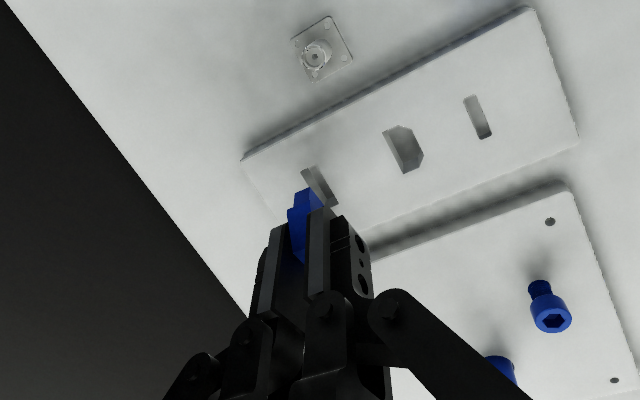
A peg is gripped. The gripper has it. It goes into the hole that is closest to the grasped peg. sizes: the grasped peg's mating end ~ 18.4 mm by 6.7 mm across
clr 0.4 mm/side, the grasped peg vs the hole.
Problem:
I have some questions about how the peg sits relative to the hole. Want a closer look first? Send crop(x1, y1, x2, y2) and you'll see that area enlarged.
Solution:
crop(260, 140, 360, 240)
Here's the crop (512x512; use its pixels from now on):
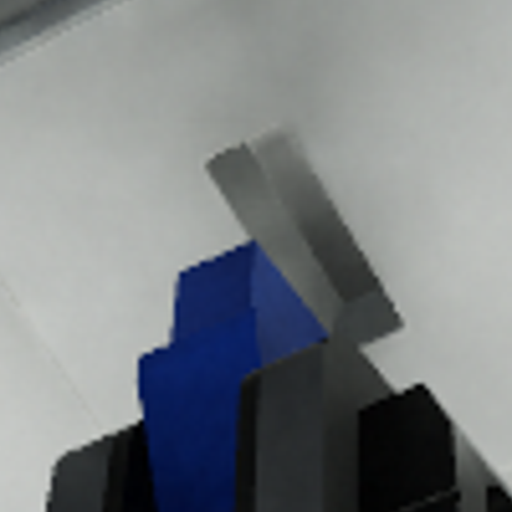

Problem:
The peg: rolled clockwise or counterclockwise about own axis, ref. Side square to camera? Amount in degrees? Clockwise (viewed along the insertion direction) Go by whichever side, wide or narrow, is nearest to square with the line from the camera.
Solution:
Counterclockwise, 33°

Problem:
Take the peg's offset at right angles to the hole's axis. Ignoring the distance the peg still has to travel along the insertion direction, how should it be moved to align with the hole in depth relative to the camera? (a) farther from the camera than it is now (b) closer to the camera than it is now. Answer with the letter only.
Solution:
b

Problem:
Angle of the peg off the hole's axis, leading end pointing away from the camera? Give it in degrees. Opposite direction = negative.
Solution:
-12

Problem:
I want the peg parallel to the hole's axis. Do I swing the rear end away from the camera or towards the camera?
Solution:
Towards

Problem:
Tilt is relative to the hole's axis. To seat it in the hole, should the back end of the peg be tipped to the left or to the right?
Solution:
left

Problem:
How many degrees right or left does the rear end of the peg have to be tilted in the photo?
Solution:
12° left.

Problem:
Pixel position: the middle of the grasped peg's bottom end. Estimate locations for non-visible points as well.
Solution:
[280, 337]

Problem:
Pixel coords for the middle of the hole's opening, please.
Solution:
[305, 245]

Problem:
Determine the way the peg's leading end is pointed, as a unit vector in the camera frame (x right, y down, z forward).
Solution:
[0.03, -0.67, 0.74]

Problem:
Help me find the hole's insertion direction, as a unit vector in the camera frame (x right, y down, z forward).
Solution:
[0.16, -0.45, 0.88]

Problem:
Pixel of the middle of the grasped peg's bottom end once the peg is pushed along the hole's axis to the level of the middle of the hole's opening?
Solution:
[302, 277]

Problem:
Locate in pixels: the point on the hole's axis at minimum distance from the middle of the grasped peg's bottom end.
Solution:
[282, 304]
